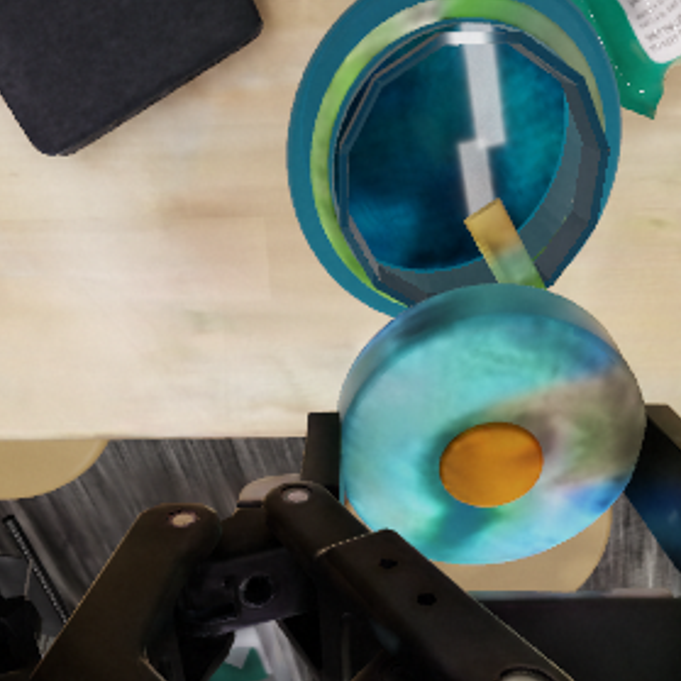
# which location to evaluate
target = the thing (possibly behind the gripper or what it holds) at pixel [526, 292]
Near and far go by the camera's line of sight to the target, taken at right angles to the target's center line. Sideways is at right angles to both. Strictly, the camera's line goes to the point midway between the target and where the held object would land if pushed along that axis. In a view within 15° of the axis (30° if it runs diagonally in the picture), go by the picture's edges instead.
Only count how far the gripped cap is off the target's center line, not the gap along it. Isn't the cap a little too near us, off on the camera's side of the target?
No
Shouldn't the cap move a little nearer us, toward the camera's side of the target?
Yes
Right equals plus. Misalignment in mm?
-22 mm
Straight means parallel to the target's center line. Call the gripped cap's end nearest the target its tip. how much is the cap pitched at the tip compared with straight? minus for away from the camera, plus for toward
+5°
